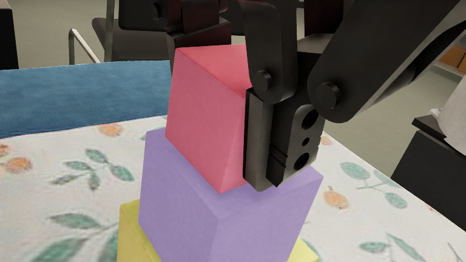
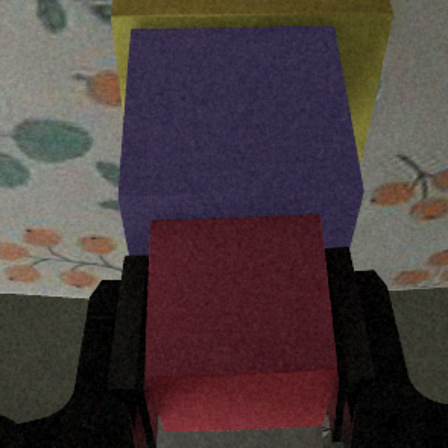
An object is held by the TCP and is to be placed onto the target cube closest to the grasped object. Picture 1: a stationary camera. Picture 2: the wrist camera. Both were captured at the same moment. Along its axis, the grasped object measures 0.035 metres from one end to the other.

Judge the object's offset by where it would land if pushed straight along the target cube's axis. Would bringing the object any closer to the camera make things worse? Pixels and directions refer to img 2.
Yes

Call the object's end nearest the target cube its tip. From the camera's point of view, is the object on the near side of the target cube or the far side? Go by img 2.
The near side.

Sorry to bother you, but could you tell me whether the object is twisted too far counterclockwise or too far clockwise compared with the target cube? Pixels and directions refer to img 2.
Counterclockwise

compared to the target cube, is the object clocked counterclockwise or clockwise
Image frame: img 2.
counterclockwise
